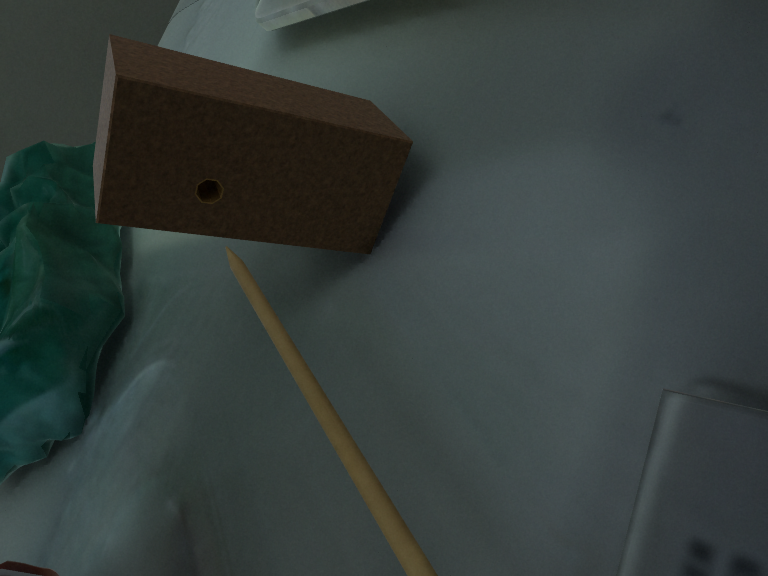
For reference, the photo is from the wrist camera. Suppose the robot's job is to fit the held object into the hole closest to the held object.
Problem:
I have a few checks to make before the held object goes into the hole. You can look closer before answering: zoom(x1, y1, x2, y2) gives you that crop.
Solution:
zoom(150, 130, 340, 320)
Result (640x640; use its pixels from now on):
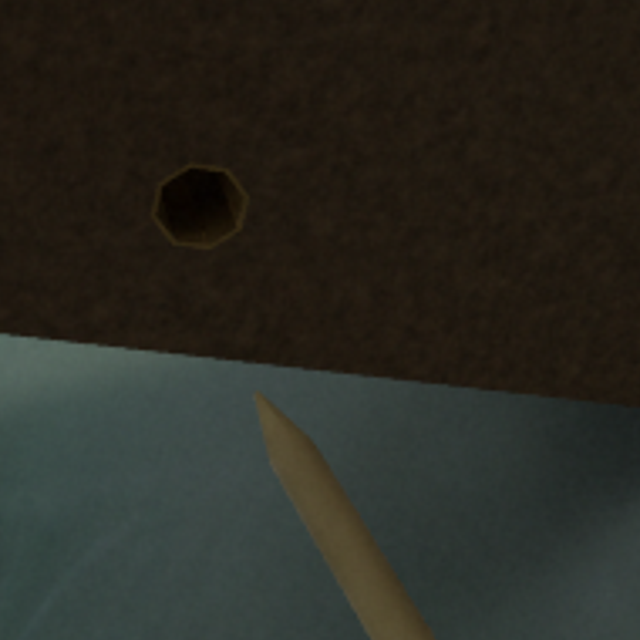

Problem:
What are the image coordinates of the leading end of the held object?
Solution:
(257, 394)

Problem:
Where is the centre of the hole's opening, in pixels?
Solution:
(200, 206)

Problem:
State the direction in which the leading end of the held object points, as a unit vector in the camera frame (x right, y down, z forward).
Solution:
[-0.46, -0.50, 0.73]

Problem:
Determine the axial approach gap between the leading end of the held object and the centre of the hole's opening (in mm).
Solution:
30.6 mm

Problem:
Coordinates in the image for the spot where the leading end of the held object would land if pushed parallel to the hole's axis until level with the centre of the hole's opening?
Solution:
(202, 239)

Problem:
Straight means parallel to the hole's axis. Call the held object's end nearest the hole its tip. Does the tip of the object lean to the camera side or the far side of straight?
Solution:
It leans to the far side, by 2°.

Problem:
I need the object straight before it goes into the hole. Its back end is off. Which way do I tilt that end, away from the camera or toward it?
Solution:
Away from the camera.

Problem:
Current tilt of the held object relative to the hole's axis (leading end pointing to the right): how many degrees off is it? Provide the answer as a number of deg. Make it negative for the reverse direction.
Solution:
-6

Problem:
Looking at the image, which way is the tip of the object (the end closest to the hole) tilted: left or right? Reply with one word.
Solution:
left

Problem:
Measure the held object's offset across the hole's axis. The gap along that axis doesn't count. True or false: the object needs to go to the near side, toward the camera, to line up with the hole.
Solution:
True

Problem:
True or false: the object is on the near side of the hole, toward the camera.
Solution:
False

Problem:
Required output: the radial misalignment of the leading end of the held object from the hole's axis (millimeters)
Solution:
3.6 mm
